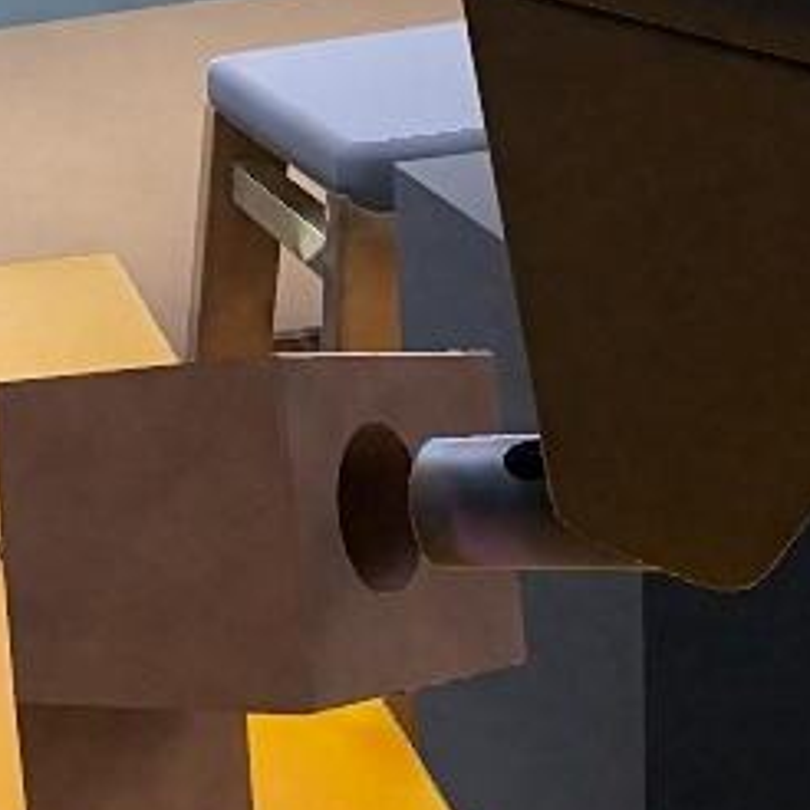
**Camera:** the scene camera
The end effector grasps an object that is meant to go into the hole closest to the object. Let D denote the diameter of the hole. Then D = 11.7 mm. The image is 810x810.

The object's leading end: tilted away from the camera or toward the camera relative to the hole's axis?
toward
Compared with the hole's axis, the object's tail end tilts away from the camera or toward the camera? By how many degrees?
away, 5 deg
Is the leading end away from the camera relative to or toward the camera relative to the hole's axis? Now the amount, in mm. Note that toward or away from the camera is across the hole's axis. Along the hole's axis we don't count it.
toward, 2.6 mm
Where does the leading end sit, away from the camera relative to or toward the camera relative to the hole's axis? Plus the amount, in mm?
toward, 2.6 mm
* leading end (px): (433,503)
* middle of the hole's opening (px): (381,508)
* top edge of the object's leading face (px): (429,438)
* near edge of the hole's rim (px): (337,510)
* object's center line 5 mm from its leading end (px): (513,502)
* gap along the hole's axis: 4.9 mm
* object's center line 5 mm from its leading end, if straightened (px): (510,500)
